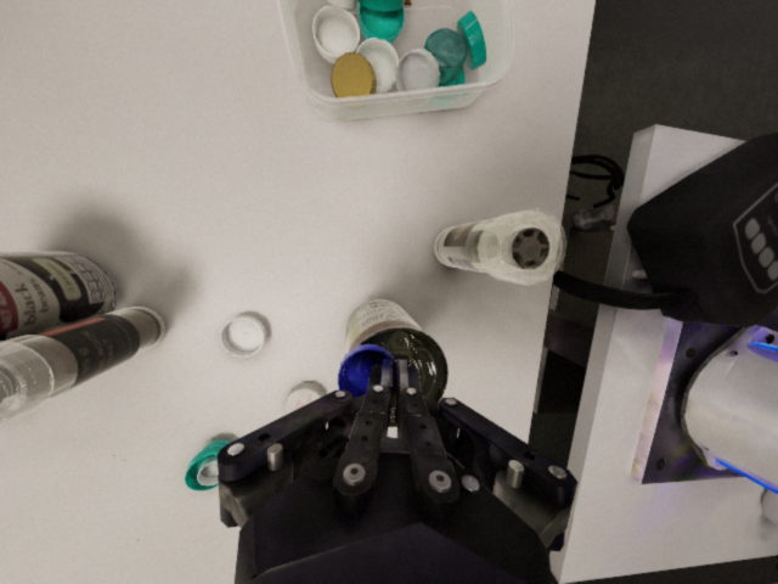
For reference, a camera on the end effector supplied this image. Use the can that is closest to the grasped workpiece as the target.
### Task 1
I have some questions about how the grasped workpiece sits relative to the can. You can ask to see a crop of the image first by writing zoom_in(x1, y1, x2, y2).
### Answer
zoom_in(200, 210, 510, 520)
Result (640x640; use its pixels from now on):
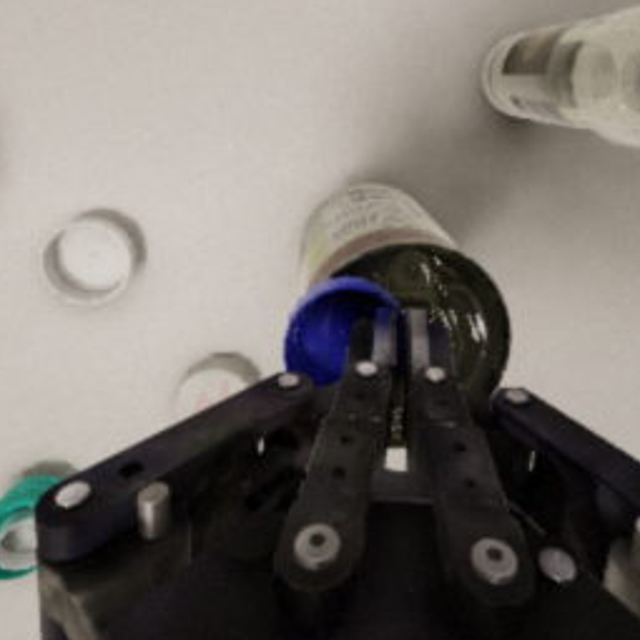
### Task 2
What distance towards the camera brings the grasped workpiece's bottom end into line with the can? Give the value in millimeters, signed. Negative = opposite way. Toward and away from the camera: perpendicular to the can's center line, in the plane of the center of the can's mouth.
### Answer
-13.6
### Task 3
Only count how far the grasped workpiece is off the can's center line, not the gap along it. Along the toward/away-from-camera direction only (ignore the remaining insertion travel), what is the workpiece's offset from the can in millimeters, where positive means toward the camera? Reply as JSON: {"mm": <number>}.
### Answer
{"mm": 13.6}
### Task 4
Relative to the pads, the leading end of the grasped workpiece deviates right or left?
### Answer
Left
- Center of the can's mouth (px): (406, 348)
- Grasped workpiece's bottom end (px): (345, 331)
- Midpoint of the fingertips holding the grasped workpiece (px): (399, 335)
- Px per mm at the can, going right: 2.9
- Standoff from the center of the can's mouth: 1.6 mm
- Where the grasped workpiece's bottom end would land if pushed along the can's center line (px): (344, 329)
